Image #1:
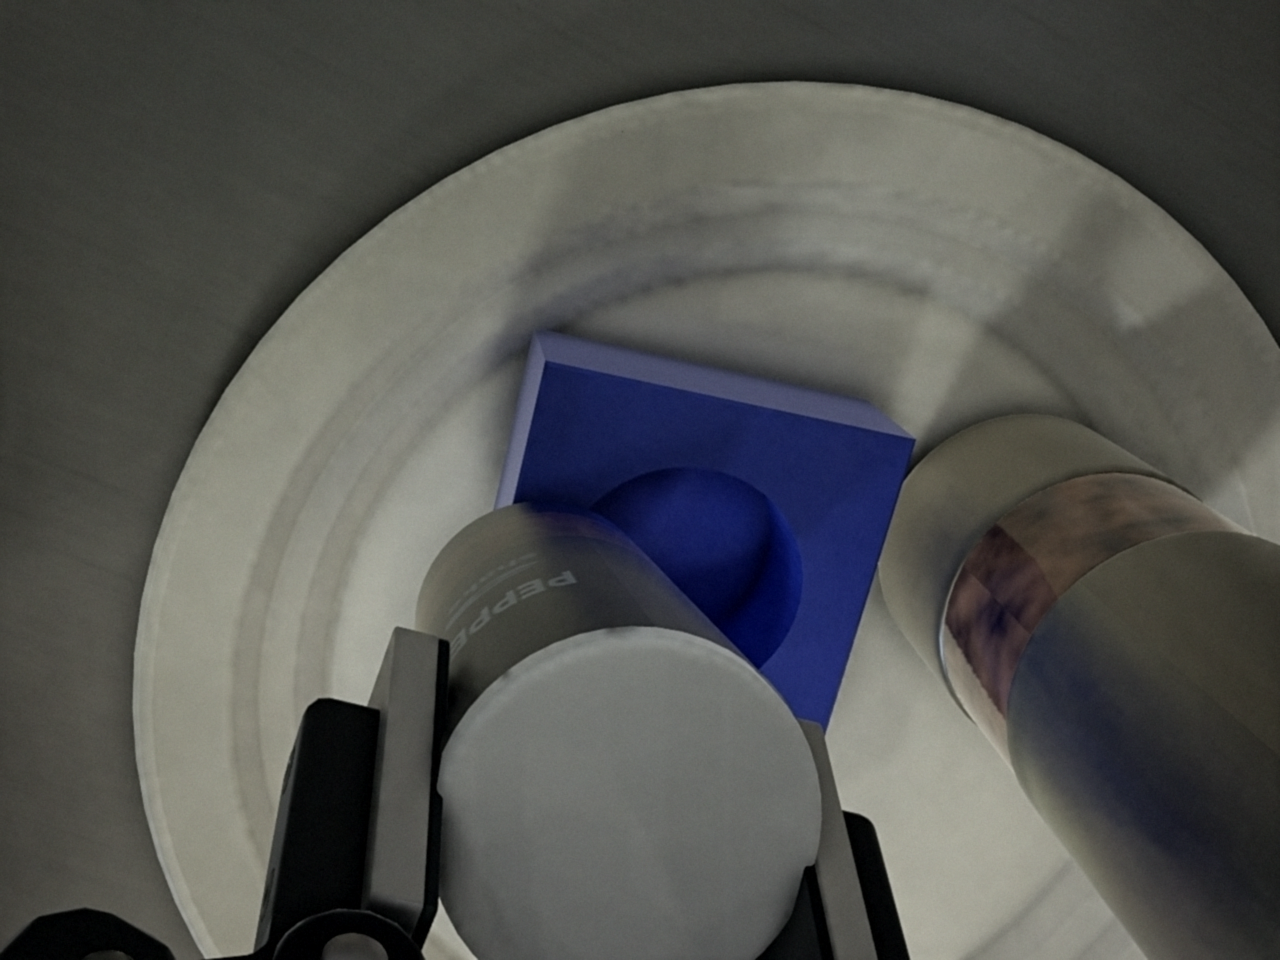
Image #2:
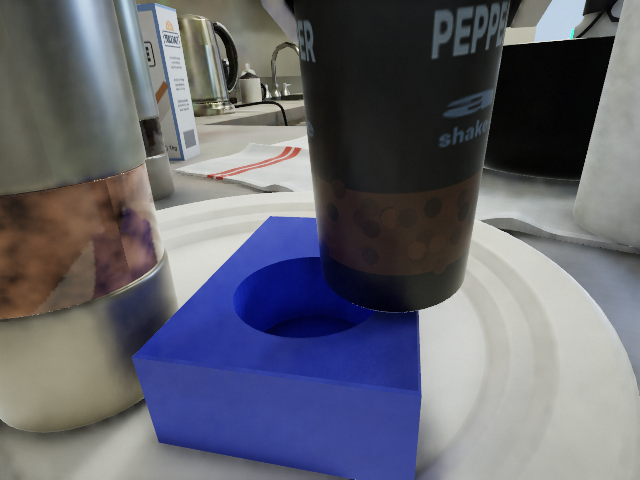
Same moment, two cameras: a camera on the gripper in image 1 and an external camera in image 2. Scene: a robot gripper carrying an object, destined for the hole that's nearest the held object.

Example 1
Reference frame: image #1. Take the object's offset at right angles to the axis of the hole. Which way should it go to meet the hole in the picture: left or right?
Right
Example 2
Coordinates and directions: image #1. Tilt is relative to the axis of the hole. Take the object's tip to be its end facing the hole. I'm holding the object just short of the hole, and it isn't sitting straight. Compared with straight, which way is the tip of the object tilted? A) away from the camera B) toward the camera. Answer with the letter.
A
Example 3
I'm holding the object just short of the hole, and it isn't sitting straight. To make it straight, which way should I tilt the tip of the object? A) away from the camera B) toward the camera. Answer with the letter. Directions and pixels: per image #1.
B
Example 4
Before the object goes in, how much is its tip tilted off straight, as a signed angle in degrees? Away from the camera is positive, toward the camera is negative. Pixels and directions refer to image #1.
+8°
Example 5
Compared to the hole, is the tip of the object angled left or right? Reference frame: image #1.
Left.
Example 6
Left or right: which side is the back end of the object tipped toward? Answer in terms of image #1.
Right
